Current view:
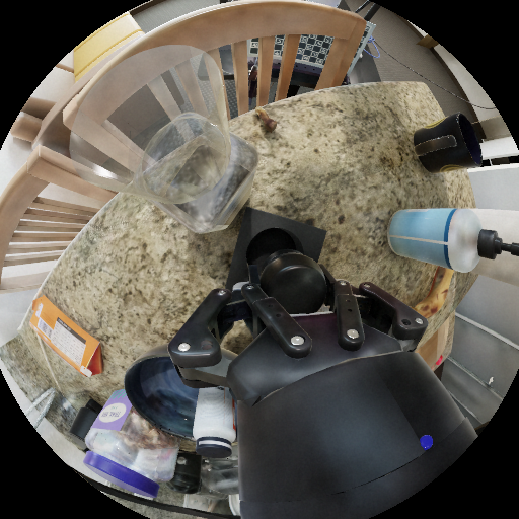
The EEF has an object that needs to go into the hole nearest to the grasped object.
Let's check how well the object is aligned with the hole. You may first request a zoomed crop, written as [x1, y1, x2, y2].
[200, 190, 360, 350]
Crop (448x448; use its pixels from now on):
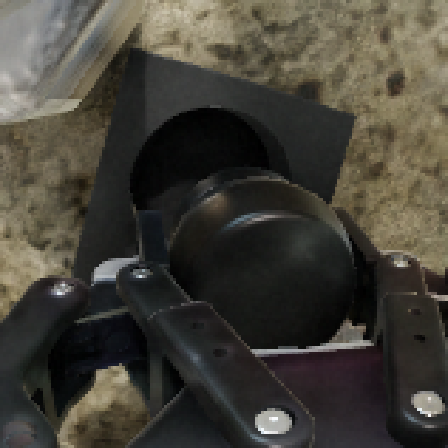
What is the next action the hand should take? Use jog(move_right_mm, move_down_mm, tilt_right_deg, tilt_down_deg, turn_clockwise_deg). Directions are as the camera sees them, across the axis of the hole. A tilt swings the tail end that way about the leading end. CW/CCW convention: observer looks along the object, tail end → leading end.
jog(-9.4, -15.2, 2, -6, 0)
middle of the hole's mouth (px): (212, 189)
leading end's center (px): (241, 236)
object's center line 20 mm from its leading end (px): (253, 260)
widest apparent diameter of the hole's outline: 164 px
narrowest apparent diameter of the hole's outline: 159 px
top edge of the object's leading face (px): (245, 166)
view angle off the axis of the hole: 13.4°
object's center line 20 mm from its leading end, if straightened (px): (256, 253)
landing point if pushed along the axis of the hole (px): (240, 234)
